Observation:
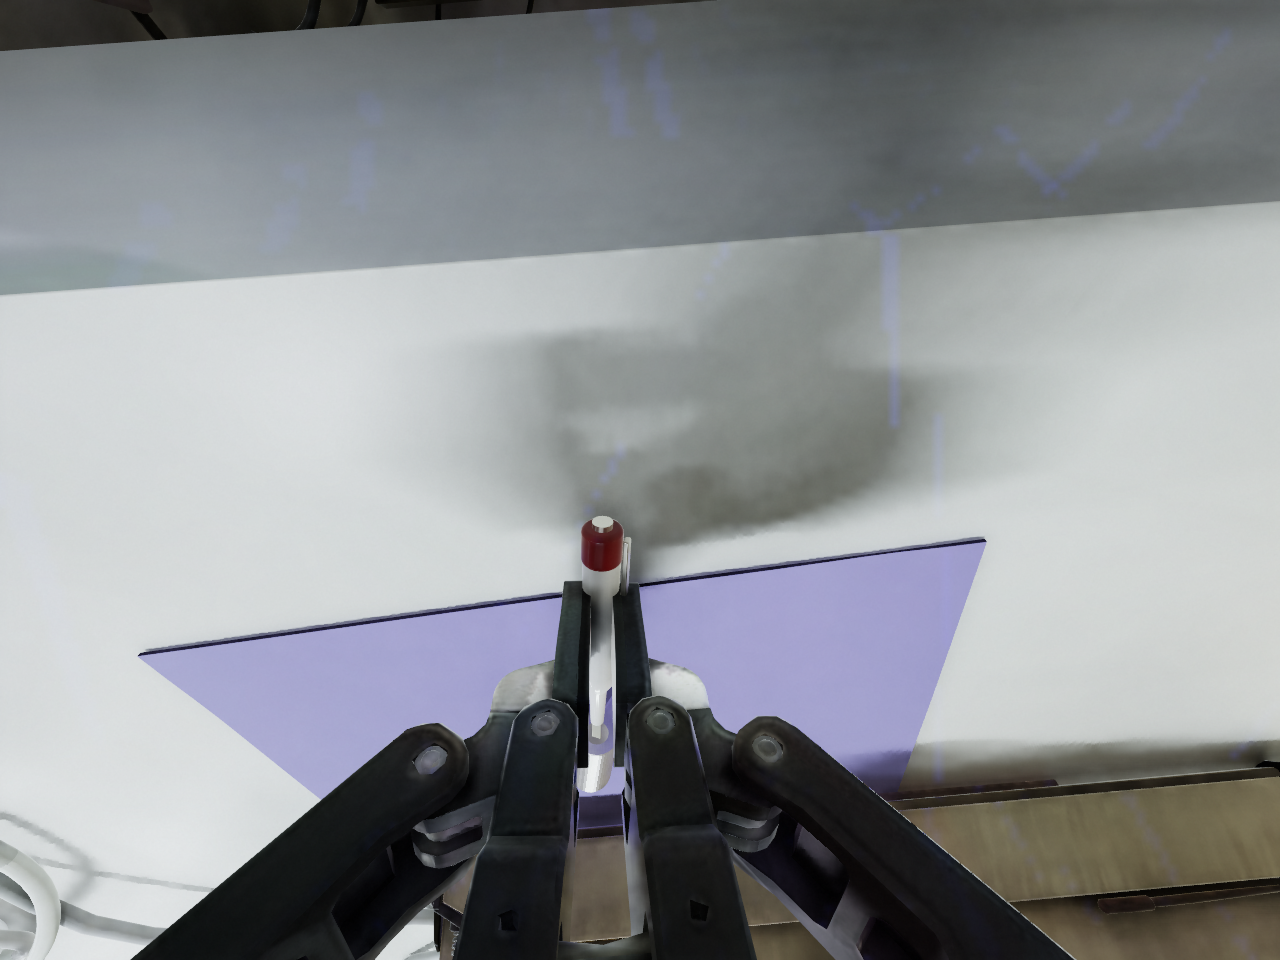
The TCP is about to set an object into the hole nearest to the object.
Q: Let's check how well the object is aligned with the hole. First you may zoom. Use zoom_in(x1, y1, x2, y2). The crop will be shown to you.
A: zoom_in(460, 620, 640, 800)
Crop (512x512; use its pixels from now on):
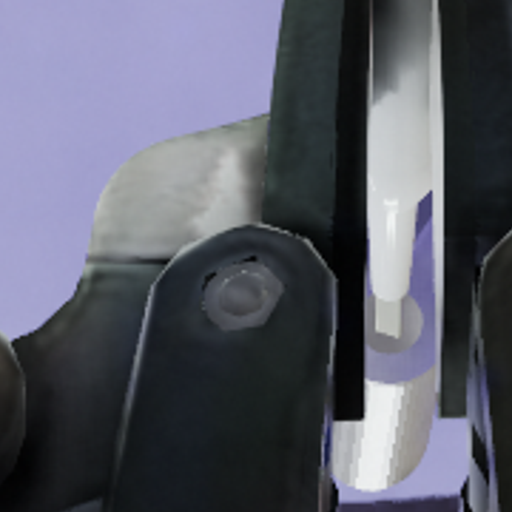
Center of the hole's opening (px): [389, 320]
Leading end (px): [389, 330]
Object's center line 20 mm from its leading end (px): [392, 206]
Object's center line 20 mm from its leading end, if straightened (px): [404, 230]
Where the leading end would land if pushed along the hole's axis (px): [382, 372]
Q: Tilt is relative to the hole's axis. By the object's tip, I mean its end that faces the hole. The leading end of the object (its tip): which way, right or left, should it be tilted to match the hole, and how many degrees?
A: Left, 5°
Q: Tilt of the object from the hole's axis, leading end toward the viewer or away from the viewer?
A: Toward
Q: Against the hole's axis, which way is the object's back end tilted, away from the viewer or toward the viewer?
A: Away
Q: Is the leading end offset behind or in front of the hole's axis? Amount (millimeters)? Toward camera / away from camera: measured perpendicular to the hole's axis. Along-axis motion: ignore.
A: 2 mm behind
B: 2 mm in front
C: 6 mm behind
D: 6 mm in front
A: D
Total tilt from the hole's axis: 8°
